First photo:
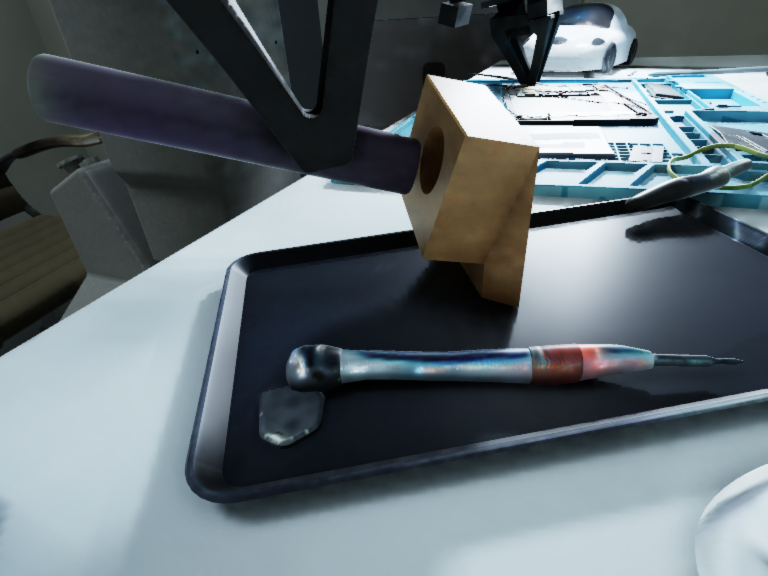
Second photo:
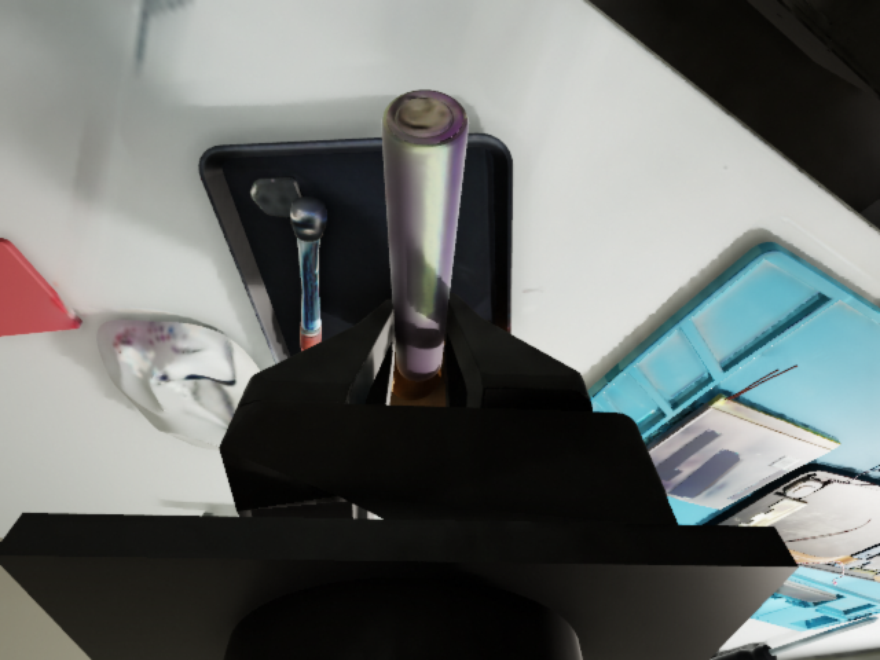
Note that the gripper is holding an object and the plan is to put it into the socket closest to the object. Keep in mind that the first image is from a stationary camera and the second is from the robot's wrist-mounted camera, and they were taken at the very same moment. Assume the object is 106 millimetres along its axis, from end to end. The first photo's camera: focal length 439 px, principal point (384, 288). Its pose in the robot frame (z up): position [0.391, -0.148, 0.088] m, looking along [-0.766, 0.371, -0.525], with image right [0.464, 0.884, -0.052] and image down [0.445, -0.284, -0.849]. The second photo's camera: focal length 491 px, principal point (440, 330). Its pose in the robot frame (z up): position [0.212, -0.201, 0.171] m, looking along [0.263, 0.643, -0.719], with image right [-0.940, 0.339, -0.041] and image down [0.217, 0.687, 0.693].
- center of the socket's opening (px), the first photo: (431, 161)
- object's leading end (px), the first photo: (413, 168)
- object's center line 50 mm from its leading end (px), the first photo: (252, 134)
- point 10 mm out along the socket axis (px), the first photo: (400, 157)
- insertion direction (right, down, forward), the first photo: [0.97, 0.05, 0.26]
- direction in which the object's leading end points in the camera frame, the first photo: [0.97, 0.15, 0.18]
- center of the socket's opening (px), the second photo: (413, 374)
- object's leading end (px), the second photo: (418, 361)
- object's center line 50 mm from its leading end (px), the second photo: (420, 284)
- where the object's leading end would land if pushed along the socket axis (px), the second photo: (419, 367)
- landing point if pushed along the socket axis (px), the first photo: (426, 169)
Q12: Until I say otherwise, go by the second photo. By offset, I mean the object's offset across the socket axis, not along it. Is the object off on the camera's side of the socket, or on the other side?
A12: the other side
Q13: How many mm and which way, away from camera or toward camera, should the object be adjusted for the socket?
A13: 3 mm toward the camera.
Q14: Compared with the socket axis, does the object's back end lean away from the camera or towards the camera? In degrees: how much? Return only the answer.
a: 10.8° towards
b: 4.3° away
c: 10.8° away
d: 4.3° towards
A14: d
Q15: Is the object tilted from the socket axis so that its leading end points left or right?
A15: left
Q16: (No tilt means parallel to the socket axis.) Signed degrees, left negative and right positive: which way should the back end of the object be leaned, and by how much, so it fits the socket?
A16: -6.0°
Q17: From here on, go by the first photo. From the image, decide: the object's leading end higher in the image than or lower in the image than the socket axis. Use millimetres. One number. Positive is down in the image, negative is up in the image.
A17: 3
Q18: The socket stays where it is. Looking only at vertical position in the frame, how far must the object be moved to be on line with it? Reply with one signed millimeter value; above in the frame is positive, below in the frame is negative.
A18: +3 mm
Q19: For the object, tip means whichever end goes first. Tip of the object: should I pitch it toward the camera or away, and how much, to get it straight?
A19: Away, 6.1°
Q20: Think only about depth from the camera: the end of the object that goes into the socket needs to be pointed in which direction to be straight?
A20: Away from the camera
